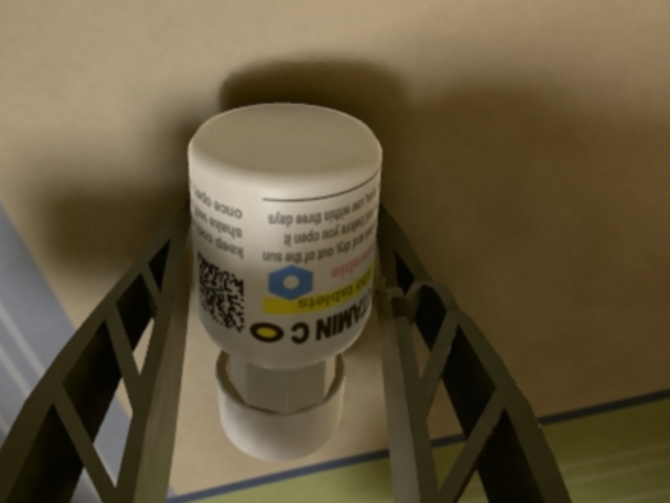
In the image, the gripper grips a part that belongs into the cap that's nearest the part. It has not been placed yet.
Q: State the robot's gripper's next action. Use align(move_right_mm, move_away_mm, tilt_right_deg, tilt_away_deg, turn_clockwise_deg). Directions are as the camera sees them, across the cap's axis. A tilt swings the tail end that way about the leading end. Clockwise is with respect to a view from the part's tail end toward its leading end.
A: align(-0.4, 5.0, 0, -6, 0)
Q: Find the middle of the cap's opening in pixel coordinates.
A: [280, 364]
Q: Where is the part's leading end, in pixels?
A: [283, 377]
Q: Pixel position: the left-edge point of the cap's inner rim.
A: [226, 365]
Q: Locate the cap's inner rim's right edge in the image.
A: [335, 364]
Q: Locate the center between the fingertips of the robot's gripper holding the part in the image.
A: [285, 209]
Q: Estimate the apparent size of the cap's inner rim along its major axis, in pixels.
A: 108
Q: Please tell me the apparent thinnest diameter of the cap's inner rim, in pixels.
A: 78
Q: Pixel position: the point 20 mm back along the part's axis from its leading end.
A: [284, 281]
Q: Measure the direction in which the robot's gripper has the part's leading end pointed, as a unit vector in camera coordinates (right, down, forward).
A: [-0.03, 0.87, 0.50]
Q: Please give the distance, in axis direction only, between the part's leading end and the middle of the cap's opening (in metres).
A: 0.002
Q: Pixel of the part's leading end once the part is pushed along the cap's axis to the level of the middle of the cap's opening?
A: [283, 385]
